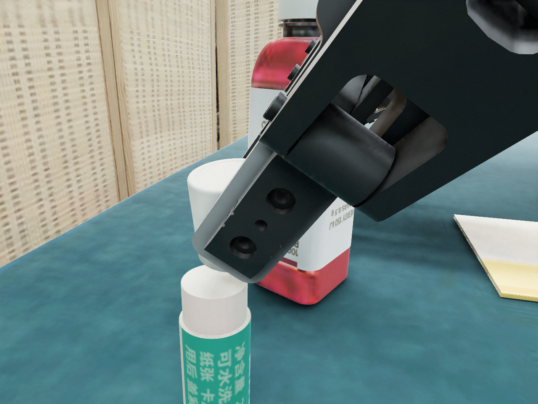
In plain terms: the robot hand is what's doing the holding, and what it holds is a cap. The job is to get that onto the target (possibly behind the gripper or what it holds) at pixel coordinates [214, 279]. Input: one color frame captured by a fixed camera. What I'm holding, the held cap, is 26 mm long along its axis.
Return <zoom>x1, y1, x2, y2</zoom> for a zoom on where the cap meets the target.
<zoom>130, 110, 360, 340</zoom>
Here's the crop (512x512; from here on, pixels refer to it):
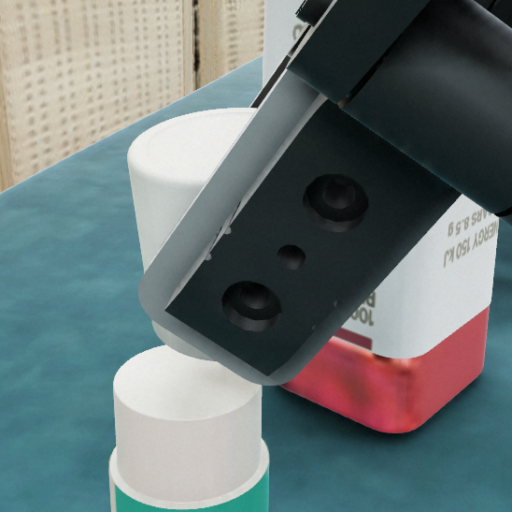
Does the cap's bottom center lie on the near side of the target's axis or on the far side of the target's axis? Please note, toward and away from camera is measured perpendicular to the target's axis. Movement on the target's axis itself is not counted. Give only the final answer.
Near side
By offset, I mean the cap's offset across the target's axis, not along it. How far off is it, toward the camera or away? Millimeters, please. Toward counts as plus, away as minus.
+2.7 mm
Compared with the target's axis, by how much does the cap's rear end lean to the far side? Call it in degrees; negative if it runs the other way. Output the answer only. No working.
-6
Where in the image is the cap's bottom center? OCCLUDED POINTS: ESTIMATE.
(240, 309)
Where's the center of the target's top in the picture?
(188, 377)
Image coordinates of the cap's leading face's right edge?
(328, 300)
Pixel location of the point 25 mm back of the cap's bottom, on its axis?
(225, 147)
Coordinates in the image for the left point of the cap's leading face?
(152, 317)
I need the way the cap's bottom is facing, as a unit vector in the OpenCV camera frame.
[0.05, 0.89, 0.45]
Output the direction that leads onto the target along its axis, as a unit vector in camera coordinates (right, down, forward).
[-0.02, 0.94, 0.35]
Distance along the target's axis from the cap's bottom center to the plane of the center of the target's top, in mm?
12.4 mm
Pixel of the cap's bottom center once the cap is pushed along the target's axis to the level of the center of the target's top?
(241, 384)
